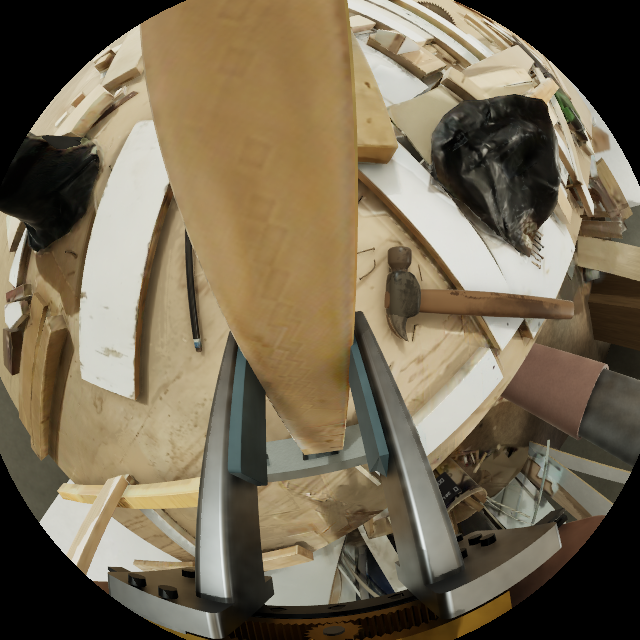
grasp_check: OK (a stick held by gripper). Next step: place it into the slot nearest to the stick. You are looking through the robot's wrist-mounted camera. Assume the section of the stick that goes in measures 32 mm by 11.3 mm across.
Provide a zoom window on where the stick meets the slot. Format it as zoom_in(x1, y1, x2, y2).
zoom_in(250, 380, 390, 520)
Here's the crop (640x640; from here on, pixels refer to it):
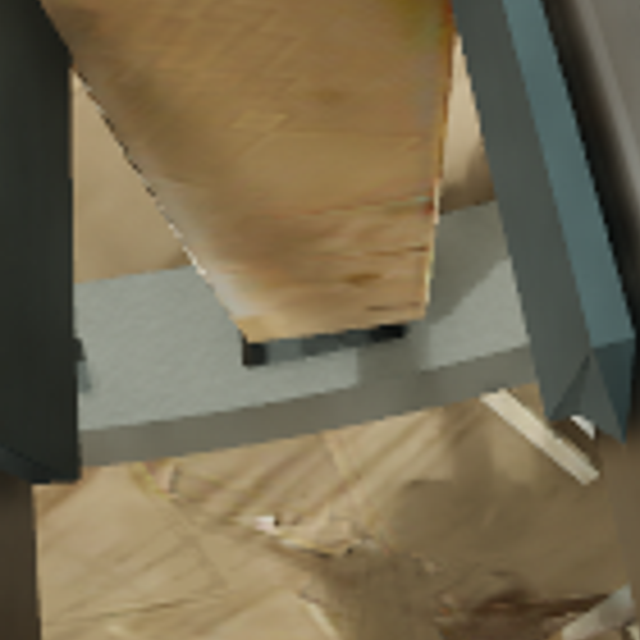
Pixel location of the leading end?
(332, 302)
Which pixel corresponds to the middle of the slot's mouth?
(320, 325)
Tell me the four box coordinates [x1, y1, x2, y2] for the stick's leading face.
[246, 262, 425, 341]
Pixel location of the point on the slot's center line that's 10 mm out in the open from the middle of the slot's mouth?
(316, 312)
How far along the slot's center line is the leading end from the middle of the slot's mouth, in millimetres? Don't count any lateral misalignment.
Can't tell exactly from this far: roughly 10 to 34 mm. A closer look would settle it.
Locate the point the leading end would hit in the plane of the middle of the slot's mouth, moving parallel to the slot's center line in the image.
(339, 329)
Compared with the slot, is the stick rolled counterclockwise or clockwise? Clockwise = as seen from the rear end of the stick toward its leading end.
Clockwise
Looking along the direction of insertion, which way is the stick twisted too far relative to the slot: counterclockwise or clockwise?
clockwise
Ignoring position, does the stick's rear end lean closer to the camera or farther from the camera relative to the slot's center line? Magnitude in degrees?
5° closer
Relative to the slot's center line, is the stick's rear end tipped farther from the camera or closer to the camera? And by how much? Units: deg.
5° closer
